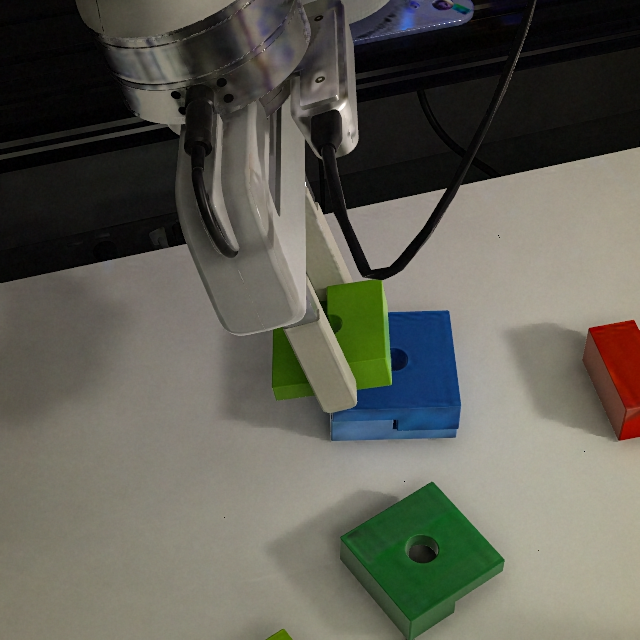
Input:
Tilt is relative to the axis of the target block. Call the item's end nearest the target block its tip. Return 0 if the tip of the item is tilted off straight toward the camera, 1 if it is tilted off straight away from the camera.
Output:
0

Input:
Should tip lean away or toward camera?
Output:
away

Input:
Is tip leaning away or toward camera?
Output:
toward

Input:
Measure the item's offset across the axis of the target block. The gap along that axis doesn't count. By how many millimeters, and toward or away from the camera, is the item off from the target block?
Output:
24 mm toward the camera.

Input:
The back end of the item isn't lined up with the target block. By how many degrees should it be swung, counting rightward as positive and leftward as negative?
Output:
+11°

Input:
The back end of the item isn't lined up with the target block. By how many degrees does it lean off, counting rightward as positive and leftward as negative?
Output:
-11°

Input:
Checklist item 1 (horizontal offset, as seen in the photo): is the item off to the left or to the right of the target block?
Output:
Left

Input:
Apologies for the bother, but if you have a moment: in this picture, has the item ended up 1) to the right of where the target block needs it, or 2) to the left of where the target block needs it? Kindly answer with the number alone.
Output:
2

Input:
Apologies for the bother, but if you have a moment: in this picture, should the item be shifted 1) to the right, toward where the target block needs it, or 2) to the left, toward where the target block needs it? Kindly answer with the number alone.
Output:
1
